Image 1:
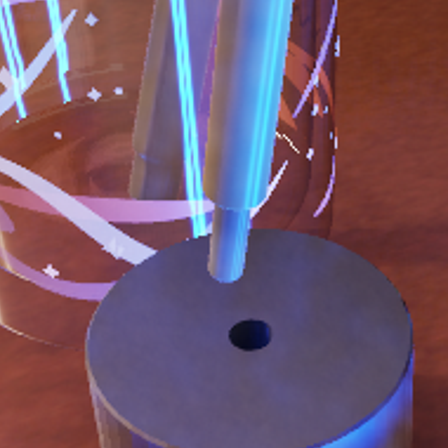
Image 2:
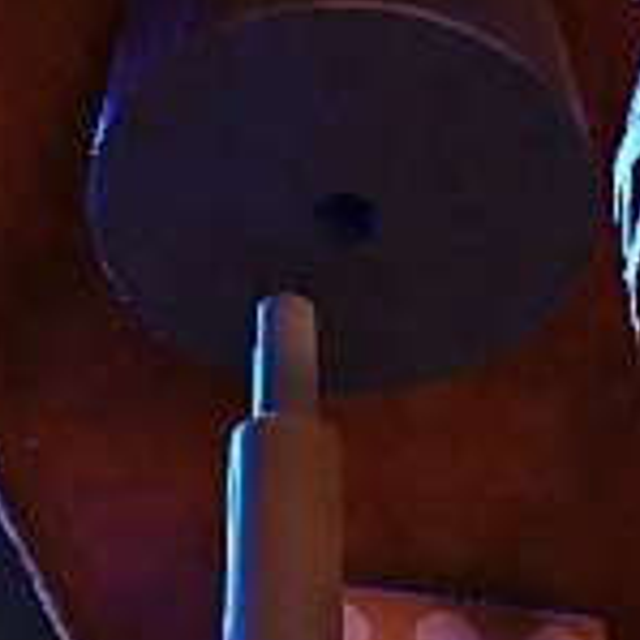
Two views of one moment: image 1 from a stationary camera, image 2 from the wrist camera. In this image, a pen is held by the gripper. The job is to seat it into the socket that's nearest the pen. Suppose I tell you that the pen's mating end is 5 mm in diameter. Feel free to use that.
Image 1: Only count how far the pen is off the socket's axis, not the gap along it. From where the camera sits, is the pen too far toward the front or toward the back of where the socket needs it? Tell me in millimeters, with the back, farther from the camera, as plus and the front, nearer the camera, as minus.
-6.2 mm

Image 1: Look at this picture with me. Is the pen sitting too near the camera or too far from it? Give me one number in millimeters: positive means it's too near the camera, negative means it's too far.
+6.2 mm

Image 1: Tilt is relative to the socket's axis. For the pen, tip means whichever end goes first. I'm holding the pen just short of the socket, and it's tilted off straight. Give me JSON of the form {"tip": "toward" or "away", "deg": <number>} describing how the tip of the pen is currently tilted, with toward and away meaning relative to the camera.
{"tip": "toward", "deg": 3}

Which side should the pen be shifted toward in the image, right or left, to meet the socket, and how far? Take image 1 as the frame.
Right, 3.0 mm

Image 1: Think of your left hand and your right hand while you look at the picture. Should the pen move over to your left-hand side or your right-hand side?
It should move over to the right-hand side.

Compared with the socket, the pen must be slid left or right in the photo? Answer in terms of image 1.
Right

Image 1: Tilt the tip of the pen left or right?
Right
